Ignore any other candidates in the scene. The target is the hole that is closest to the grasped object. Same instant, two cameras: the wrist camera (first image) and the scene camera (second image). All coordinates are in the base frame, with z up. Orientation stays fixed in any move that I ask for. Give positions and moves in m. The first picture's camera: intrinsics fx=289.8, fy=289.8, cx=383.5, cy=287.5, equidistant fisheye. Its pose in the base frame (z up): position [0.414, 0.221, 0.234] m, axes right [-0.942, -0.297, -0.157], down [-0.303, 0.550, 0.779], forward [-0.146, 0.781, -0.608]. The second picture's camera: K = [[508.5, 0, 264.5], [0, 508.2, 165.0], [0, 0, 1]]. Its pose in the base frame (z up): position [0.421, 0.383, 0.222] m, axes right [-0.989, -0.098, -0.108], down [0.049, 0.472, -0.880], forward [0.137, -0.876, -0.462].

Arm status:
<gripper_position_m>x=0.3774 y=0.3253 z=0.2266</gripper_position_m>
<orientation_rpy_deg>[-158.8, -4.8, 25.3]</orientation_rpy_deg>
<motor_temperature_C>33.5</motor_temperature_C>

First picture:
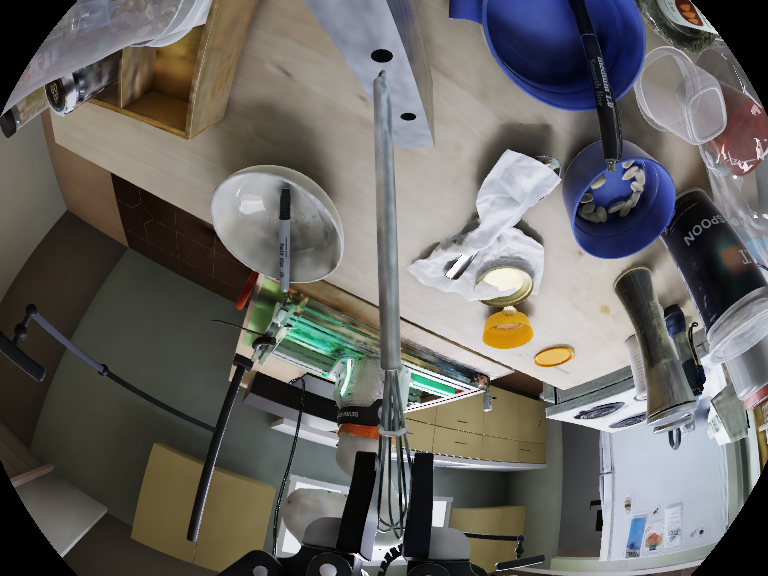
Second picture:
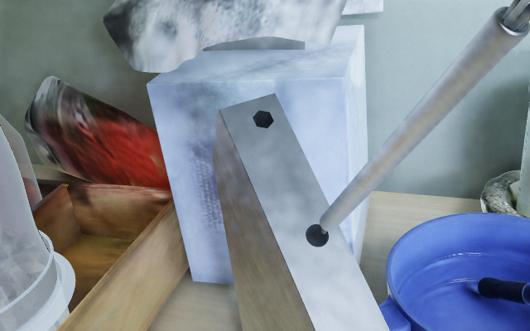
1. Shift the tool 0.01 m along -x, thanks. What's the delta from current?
x=-0.0100 y=0.0000 z=0.0000

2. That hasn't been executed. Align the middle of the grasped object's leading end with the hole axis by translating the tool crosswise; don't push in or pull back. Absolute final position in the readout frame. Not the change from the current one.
x=0.3774 y=0.3254 z=0.2265
